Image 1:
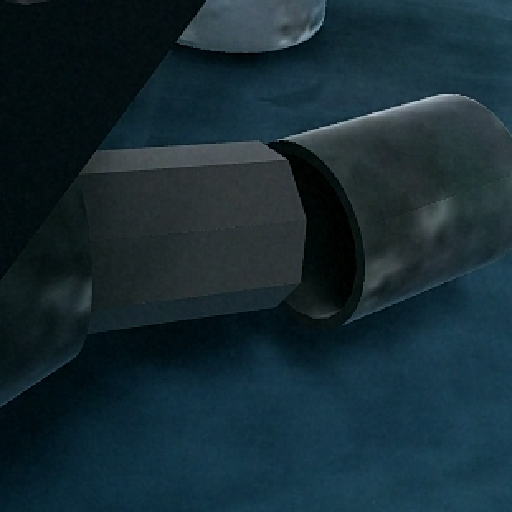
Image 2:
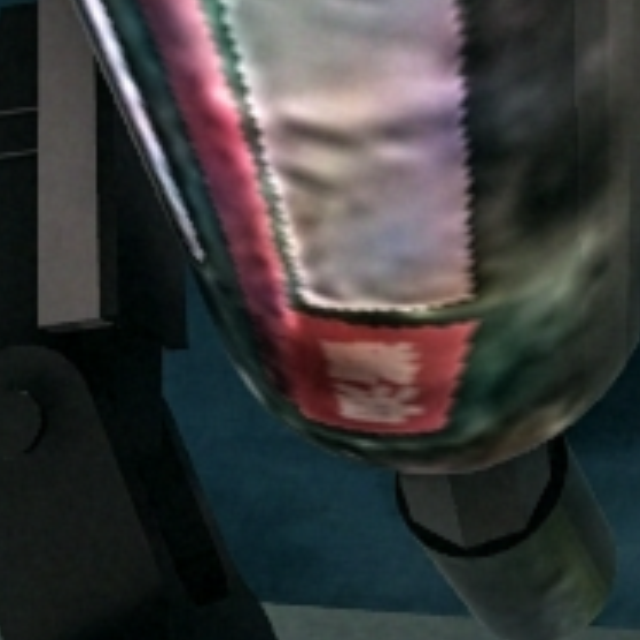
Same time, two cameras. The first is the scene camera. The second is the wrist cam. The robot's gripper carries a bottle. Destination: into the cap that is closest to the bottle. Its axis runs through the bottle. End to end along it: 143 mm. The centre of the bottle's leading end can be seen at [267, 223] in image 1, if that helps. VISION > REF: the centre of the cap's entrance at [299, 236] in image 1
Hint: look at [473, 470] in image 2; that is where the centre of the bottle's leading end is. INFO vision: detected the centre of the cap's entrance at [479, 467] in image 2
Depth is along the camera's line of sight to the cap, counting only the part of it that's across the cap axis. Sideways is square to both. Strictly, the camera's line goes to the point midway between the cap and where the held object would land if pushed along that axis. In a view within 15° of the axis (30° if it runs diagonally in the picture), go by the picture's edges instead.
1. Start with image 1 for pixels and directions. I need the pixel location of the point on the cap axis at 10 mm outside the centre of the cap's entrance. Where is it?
[241, 256]
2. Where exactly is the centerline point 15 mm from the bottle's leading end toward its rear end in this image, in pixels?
[163, 234]
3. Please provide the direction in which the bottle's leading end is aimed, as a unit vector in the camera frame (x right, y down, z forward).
[0.86, -0.08, 0.50]
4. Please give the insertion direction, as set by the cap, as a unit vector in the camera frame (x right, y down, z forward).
[0.75, -0.25, 0.61]
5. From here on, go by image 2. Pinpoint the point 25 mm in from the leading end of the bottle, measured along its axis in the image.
[457, 383]
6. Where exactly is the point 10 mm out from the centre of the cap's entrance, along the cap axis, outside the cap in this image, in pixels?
[458, 433]
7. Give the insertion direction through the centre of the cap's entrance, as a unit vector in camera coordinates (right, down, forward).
[0.34, 0.71, 0.61]
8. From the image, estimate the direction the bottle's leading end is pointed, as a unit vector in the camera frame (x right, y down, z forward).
[0.11, 0.71, 0.69]
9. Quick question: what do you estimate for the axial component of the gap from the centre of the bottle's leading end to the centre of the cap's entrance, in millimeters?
5.5
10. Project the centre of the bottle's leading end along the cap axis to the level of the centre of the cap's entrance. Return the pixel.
[484, 488]
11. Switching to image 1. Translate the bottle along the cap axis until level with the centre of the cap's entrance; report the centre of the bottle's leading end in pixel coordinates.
[299, 213]
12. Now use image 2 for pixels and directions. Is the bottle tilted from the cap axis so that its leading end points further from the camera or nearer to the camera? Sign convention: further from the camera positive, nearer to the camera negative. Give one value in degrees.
9
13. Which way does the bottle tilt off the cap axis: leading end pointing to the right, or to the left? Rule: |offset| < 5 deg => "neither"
Left
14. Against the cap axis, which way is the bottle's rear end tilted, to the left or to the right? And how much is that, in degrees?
10 deg right
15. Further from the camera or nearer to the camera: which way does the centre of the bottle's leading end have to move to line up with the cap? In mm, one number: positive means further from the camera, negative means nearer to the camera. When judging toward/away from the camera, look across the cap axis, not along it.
3.4
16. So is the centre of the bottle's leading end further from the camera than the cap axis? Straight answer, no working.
No
